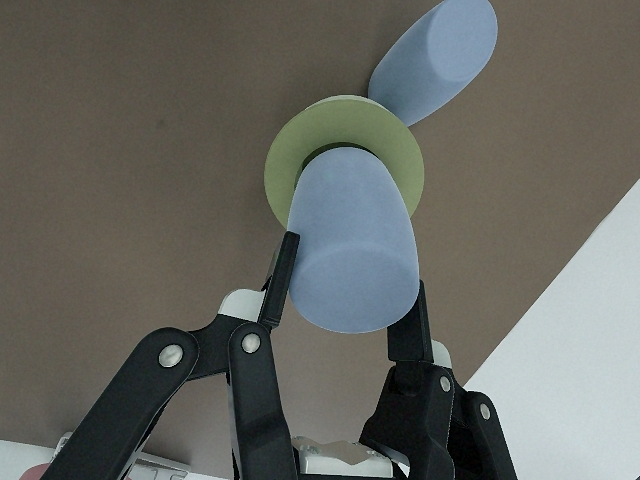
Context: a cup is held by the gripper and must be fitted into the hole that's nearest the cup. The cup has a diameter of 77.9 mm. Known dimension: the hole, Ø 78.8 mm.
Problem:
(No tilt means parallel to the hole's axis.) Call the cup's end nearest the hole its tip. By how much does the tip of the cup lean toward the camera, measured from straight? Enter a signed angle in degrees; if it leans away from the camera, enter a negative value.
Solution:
-3°
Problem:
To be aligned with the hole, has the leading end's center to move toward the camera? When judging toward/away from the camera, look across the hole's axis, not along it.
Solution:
yes
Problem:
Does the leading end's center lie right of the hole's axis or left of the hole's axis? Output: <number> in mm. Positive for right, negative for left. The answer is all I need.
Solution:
+3
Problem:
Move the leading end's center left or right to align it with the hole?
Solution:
left
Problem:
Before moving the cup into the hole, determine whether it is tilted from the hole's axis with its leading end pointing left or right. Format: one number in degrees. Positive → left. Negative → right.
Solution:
+3
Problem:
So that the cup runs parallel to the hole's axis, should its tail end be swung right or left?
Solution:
left
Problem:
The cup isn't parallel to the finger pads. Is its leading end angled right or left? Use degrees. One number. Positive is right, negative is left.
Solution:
+5
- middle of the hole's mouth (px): (340, 192)
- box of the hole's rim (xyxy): [294, 142, 389, 231]
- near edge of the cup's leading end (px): (347, 146)
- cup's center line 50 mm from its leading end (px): (346, 228)
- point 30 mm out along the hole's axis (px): (339, 209)
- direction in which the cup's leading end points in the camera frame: [0.06, -0.55, 0.84]
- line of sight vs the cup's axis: 22°
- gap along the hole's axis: 7 mm
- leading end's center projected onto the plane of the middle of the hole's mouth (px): (343, 194)
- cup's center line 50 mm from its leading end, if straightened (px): (341, 232)
